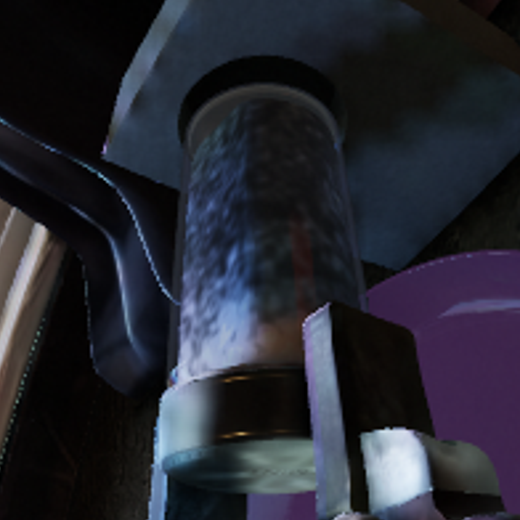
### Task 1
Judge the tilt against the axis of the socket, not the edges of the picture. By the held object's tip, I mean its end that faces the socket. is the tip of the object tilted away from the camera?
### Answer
no
